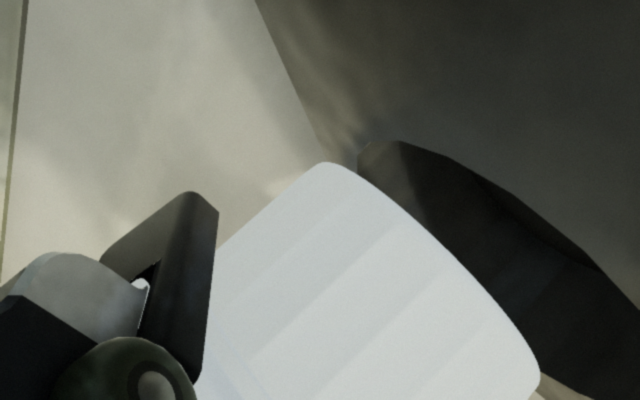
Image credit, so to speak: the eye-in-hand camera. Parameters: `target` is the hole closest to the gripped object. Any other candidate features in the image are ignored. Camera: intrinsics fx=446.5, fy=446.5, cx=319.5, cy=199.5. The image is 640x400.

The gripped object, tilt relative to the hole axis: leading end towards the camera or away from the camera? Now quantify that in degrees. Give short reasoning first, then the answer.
If it were straight, the gripped object would be seen about 76° from end-on
It's seen about 81° from end-on
Its back end leans 81 - 76 = 5° away from the camera, so its leading end points towards the camera
Answer: towards, 5°
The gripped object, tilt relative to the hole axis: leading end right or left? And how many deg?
right, 2°
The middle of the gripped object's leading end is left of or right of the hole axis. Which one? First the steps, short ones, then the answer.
Leading end at (419, 264), hole at (479, 274)
Gap along the axis ≈ 3.1 mm
Pushed straight in, it lands at (430, 253)
Its miss has a component of 50.0 px left
Scale that way ≈ 5.56 px/mm
Offset = 50.0 / 5.56 = 9.0 mm
Answer: left
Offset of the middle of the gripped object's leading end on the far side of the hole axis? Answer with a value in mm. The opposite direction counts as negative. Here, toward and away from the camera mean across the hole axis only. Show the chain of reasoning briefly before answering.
Leading end at (419, 264), hole at (479, 274)
Gap along the axis ≈ 3.1 mm
Pushed straight in, it lands at (430, 253)
Its miss has a component of 17.3 px away from the camera
Scale that way ≈ 1.58 px/mm
Offset = 17.3 / 1.58 = 10.9 mm
Answer: 10.9
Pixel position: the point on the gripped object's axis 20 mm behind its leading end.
(348, 333)
